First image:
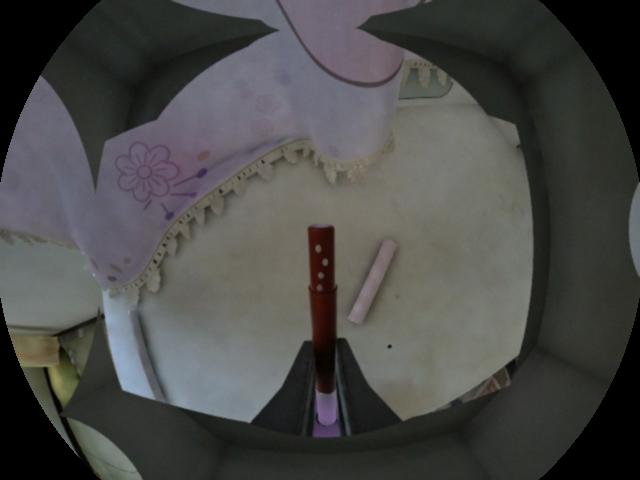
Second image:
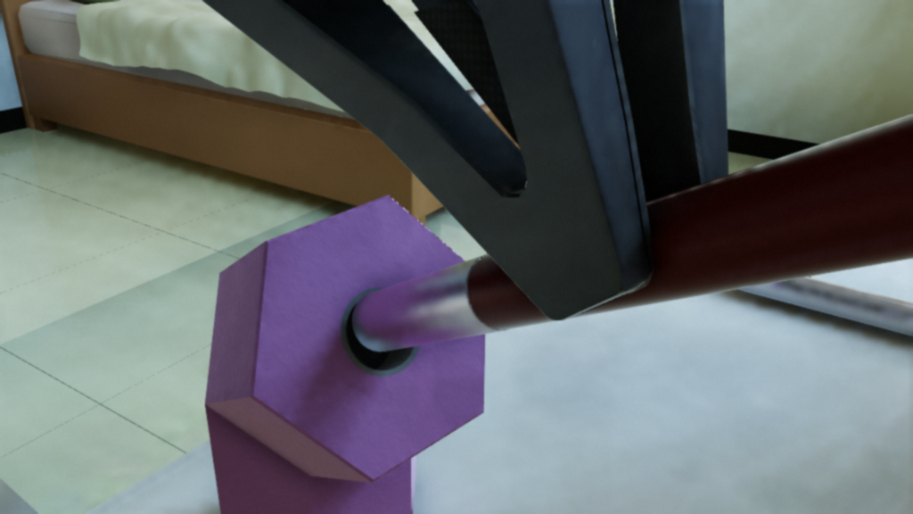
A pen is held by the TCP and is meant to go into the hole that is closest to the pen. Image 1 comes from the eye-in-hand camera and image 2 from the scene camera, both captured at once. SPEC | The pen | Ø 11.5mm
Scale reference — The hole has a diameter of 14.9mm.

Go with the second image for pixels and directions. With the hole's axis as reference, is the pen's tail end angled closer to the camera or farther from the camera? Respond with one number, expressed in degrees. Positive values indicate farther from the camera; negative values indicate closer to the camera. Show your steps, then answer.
Leading end at (378, 321)
50 mm back along its center line: (535, 282)
If it were straight, that would be at (535, 275)
The difference has a component of 2.2 px closer to the camera
At about 5.68 px/mm, that's 2.2 / 5.68 = 0.4 mm
Its tail end leans asin(0.4 / 50) = 0° that way
=> 0
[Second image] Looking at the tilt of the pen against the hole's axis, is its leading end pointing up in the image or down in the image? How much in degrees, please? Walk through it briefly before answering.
Leading end at (378, 321)
50 mm back along its center line: (535, 282)
If it were straight, that would be at (535, 275)
The difference has a component of 6.5 px down in the image
At about 7.27 px/mm, that's 6.5 / 7.27 = 0.9 mm
Its tail end leans asin(0.9 / 50) = 1° that way, so its leading end points up in the image
=> 1° up
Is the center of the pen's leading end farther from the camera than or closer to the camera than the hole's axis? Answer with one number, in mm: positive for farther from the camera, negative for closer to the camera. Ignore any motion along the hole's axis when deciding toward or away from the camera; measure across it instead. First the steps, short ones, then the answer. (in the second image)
The second image: leading end at (378, 321), hole at (382, 331)
The first image: leading end at (327, 418), hole at (326, 416)
Let g be the gap along the axis, d the offset away from the second image's camera, and s the offset downward in the second image
s ≈ -2.0 mm
In the second image it looks -0.2 mm out along the axis: 0.45 g + 0.89 d + 0.01 s = -0.2
In the first image it looks 0.2 mm across the axis (right is positive): -1.0 d + 0.09 s = 0.2
Solving: g = 0.4 mm, d = -0.4 mm
=> -0.4
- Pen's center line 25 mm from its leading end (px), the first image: (326, 400)
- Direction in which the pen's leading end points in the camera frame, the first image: [0.03, 0.96, 0.29]
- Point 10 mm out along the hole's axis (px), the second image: (406, 325)
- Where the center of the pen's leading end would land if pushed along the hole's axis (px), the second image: (377, 322)
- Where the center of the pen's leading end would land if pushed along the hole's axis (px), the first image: (327, 419)
